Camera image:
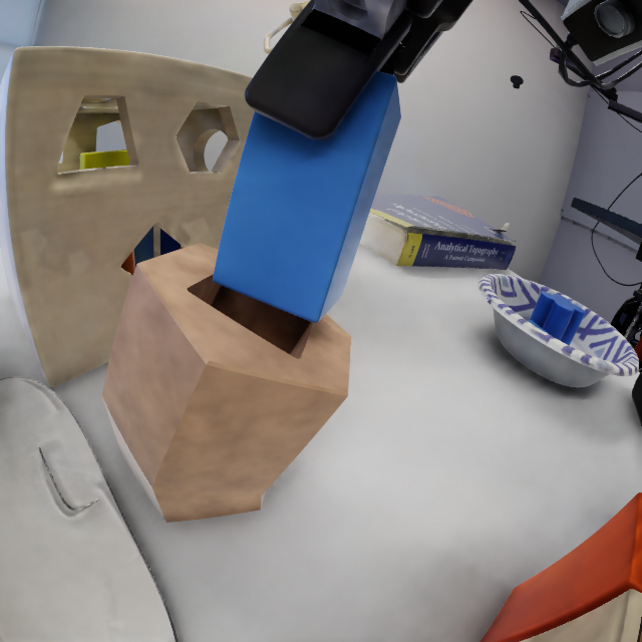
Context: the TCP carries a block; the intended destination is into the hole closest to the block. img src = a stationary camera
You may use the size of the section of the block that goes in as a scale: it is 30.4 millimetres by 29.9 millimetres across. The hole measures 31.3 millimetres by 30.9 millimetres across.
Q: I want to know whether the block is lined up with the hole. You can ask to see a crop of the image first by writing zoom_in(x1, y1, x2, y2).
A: zoom_in(130, 10, 500, 380)
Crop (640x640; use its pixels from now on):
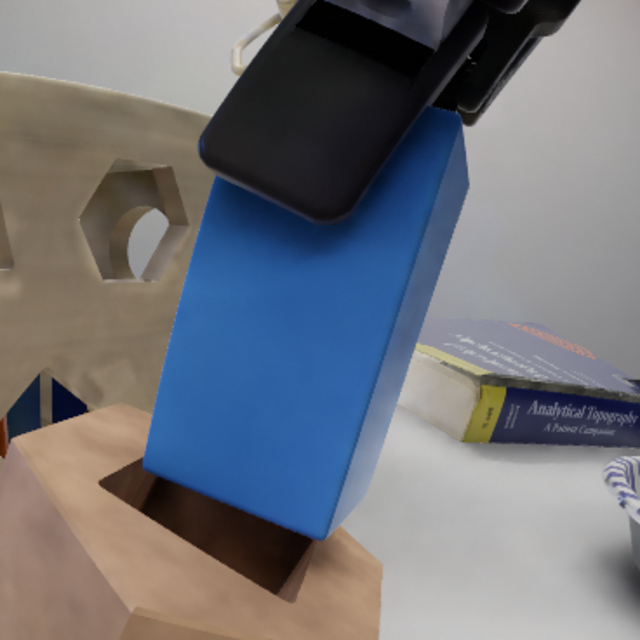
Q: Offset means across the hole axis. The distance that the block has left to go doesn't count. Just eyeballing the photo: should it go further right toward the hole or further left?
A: It should go further left.
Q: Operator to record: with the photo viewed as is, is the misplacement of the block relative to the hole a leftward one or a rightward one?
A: Rightward
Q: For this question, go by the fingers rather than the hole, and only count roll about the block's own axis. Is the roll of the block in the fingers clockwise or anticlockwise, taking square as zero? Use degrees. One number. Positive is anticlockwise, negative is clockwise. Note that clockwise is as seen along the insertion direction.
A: -10
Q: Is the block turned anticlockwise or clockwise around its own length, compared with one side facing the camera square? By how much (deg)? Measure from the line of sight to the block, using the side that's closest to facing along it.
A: Clockwise, 18 degrees
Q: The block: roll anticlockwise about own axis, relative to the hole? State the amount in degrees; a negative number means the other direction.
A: -10
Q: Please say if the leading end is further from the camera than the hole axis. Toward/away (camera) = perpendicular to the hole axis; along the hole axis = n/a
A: Yes
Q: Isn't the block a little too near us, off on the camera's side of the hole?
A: No
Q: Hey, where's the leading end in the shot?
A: (264, 484)
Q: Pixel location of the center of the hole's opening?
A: (223, 509)
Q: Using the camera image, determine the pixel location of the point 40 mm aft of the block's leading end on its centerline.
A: (337, 245)
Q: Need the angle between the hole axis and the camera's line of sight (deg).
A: 66 degrees
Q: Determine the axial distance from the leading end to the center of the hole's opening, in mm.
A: 4.4 mm
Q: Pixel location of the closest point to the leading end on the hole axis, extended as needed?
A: (237, 486)
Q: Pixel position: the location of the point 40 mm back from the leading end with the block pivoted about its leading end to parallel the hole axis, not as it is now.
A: (398, 271)
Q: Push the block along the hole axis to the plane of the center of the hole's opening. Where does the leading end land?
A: (251, 506)
